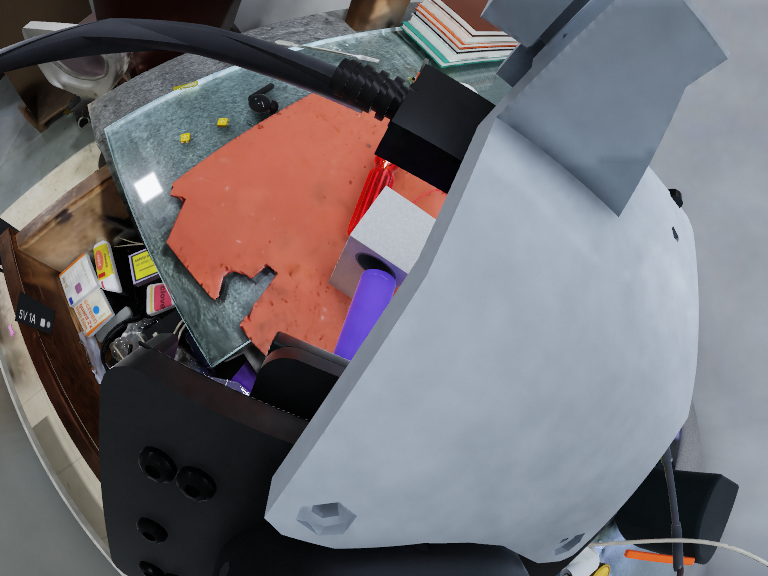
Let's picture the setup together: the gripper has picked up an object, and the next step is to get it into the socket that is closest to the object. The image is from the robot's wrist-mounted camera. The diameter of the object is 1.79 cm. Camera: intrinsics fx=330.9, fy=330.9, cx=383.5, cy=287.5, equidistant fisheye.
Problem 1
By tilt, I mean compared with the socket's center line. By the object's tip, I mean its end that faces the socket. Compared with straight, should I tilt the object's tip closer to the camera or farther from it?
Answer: Closer to the camera.
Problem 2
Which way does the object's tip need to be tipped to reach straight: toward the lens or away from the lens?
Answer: Toward the lens, by 14°.
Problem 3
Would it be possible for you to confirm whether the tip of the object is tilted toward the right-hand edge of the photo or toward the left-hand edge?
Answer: It is tilted toward the left-hand edge.
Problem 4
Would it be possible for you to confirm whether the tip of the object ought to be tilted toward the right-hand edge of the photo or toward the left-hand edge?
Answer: It ought to be tilted toward the right-hand edge.
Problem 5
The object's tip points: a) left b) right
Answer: a
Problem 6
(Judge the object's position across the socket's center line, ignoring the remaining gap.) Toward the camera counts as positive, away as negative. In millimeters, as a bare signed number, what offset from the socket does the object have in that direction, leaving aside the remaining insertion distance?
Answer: -3.7
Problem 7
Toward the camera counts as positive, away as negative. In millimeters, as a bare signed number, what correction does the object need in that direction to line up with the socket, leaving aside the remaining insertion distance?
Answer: 3.7
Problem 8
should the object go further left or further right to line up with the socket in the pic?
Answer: further left
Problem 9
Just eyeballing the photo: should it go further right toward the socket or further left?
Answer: It should go further left.
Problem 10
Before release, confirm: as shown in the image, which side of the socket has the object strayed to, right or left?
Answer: Right
